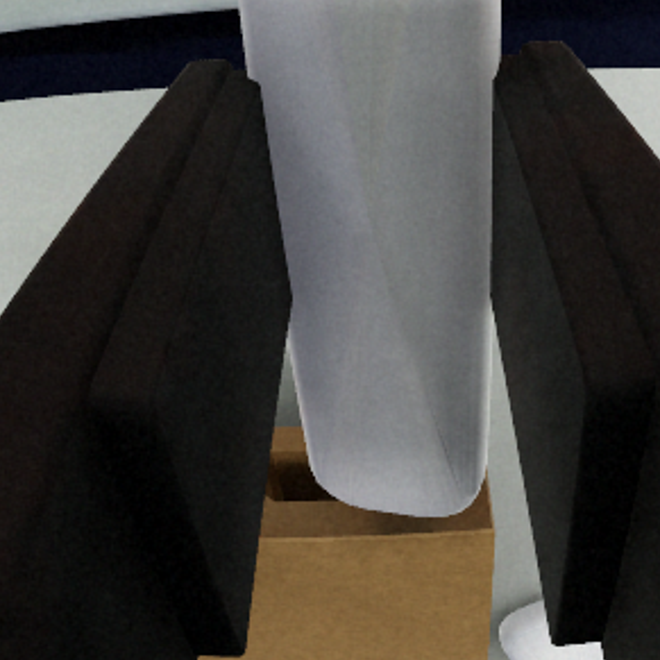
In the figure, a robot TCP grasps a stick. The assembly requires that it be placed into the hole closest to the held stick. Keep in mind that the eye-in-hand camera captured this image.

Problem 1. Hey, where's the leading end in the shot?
(399, 498)

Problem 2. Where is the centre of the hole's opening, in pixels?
(343, 474)

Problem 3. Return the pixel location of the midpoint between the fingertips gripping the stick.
(382, 175)

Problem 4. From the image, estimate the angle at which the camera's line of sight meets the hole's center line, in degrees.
40.1

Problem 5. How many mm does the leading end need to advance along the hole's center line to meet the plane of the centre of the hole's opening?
6.6 mm

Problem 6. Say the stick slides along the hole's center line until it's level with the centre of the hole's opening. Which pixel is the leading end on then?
(402, 529)

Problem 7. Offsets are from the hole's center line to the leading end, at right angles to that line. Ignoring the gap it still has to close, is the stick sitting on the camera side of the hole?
Yes

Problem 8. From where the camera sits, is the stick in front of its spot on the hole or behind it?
in front

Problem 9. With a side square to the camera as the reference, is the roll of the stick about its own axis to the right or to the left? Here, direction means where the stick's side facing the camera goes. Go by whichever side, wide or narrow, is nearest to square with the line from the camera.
Left

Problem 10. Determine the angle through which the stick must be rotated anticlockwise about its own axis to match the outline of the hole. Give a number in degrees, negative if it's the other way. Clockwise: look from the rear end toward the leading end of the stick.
13.2

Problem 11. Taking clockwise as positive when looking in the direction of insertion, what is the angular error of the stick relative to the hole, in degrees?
13.2°

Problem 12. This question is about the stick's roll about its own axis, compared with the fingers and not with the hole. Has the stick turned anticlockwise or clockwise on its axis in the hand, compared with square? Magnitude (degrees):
13.0° clockwise

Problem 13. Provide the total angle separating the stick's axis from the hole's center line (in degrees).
1.3
